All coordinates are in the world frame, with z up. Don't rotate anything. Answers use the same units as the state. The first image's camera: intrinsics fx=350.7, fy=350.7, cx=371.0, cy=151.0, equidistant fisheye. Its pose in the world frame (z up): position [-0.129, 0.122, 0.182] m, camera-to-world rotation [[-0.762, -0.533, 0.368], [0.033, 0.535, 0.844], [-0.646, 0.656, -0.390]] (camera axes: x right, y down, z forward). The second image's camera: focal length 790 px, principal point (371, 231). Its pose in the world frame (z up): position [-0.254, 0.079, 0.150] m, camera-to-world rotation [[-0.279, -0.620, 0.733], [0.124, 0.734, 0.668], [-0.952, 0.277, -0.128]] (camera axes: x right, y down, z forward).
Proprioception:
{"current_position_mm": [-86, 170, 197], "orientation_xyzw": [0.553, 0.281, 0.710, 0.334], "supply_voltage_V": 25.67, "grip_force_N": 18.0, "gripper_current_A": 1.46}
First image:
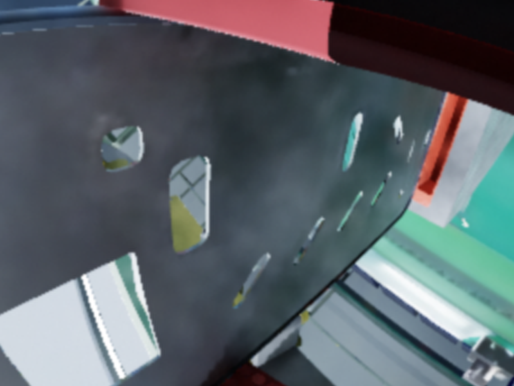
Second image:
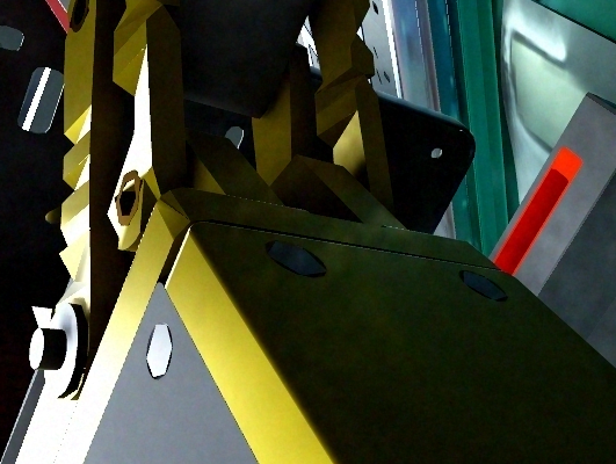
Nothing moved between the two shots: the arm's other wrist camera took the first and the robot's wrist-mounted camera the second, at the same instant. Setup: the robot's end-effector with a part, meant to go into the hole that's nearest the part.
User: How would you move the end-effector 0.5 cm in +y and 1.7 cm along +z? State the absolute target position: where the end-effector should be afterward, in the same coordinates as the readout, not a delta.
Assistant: [-86, 175, 214]
